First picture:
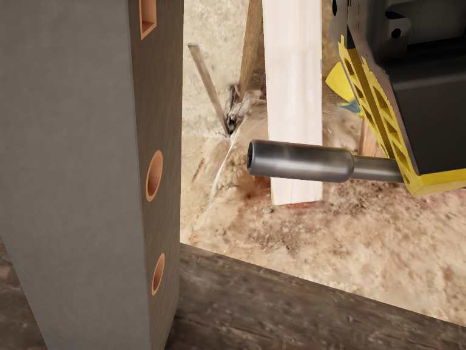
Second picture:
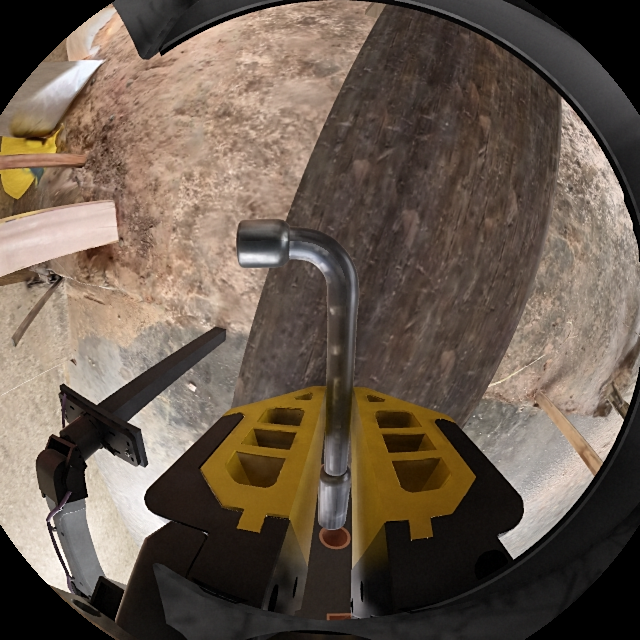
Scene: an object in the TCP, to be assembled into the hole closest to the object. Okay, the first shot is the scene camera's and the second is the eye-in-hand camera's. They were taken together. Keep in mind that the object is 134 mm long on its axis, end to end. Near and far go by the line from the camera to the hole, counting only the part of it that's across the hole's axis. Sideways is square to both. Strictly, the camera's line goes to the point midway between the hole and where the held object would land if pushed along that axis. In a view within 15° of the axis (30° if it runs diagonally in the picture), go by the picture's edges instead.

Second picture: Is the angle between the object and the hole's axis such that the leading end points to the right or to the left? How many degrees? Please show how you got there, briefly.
Leading end at (331, 520)
50 mm back along its center line: (334, 450)
If it were straight, that would be at (361, 454)
The difference has a component of 26.7 px to the left
At about 2.51 px/mm, that's 26.7 / 2.51 = 10.6 mm
Its tail end leans asin(10.6 / 50) = 12° that way, so its leading end points to the right
So: Right, 12 degrees
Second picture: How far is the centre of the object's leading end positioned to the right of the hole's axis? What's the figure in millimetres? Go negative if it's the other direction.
-6.0
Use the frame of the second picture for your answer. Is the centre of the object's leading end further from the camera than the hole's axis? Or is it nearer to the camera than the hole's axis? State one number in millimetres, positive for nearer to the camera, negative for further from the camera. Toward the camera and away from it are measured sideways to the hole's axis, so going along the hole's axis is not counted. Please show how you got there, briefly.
The second picture: leading end at (331, 520), hole at (335, 536)
The first picture: leading end at (249, 156), hole at (154, 175)
Let g be the gap along the axis, d the offset away from the second picture's camera, and s the offset to the right in the second picture
s ≈ -6.0 mm
In the second picture it looks 7.3 mm out along the axis: 0.53 g + 0.85 d + 0.03 s = 7.3
In the first picture it looks 33.2 mm out along the axis: 0.97 g + 0.07 d - 0.25 s = 33.2
Solving: g = 33.6 mm, d = -12.1 mm
So: 12.1
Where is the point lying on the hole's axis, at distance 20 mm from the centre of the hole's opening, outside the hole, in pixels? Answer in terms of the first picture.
(206, 185)
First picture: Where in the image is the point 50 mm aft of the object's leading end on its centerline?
(373, 167)
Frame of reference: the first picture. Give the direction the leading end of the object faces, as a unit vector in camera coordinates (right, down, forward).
[-0.99, -0.08, -0.13]
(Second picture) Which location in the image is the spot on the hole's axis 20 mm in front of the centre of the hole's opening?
(343, 521)
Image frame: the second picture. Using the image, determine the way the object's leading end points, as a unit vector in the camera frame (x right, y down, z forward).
[0.01, 0.98, 0.20]
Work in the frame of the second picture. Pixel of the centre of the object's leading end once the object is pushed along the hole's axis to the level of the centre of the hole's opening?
(318, 546)
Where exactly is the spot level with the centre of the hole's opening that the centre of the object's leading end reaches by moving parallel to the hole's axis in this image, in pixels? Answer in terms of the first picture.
(162, 141)
